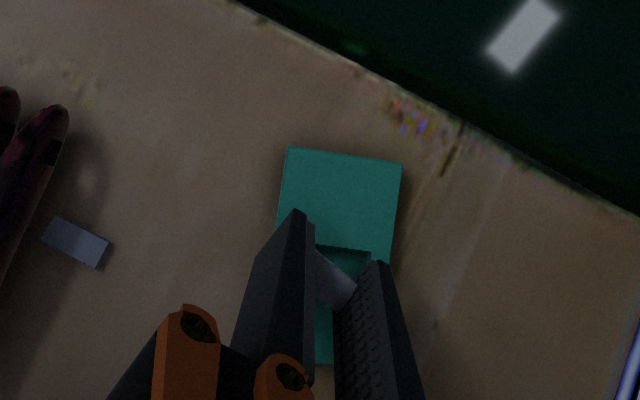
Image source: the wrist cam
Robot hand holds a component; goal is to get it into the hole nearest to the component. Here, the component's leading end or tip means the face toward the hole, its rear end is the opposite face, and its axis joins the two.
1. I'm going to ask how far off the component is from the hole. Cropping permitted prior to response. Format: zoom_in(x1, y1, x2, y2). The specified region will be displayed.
zoom_in(190, 140, 400, 350)
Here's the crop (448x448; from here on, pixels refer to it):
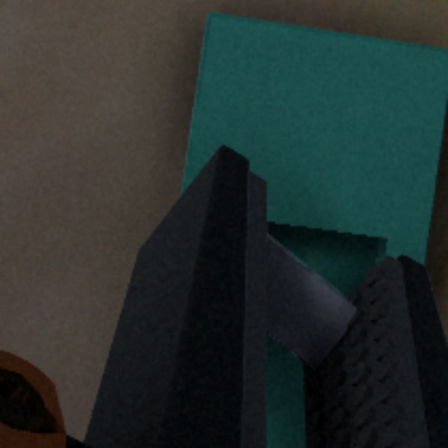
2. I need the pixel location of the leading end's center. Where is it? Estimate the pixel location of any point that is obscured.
(263, 275)
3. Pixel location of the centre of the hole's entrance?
(317, 263)
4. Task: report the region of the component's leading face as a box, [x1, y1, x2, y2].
[187, 205, 338, 344]
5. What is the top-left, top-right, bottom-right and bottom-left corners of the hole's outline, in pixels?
(256, 220), (387, 238), (378, 307), (246, 289)
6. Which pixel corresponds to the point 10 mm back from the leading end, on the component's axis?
(280, 294)
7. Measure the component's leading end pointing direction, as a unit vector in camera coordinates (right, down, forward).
[-0.24, -0.15, 0.96]
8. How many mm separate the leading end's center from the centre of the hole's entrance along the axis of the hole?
Unclear when looking along the axis: about 3 to 25 mm. A look from the side would settle it.
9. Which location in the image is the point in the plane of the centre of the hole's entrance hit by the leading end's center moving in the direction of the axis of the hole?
(251, 264)
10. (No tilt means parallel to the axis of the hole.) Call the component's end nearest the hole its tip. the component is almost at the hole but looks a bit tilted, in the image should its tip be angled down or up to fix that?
its tip should be angled down.
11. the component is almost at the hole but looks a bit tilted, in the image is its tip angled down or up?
its tip is angled up.
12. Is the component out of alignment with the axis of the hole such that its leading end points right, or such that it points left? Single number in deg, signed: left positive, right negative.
+7.8
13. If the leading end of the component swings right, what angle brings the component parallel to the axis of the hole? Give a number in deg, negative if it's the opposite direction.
+7.8
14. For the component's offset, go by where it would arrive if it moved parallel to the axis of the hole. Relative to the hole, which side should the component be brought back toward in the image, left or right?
Right
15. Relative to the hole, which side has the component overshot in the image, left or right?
Left
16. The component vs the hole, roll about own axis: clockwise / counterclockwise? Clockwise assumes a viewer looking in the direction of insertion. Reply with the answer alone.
clockwise
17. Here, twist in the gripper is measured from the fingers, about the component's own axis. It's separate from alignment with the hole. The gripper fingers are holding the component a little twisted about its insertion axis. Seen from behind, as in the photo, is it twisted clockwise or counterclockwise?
Clockwise
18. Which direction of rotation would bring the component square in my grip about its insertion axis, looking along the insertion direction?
Counterclockwise
